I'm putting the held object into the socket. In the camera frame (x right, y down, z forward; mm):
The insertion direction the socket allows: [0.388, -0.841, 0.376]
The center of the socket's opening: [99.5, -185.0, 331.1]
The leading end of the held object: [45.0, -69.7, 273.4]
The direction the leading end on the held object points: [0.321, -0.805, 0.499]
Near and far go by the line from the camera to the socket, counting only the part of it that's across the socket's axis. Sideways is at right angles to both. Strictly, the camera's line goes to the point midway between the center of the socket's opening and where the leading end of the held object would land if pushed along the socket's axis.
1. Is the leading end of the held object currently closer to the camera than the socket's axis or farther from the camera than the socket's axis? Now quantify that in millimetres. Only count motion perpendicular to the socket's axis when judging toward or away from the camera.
Closer, 6 mm
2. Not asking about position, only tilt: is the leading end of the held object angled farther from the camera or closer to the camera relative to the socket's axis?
Farther
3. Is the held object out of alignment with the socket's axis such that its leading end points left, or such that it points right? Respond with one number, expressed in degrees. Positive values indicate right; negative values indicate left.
-3.1
